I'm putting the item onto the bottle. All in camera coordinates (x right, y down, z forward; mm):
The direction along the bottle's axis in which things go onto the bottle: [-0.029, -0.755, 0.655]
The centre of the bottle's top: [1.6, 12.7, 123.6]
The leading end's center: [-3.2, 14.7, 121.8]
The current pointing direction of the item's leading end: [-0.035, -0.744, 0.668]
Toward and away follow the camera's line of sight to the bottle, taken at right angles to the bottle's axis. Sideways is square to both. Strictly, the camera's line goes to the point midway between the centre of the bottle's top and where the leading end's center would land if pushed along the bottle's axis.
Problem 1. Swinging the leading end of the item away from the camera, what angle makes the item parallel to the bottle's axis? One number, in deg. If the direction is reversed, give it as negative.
-1

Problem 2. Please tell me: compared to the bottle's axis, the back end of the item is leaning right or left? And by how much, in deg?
0 deg

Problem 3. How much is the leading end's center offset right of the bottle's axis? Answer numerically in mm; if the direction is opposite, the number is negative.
-5
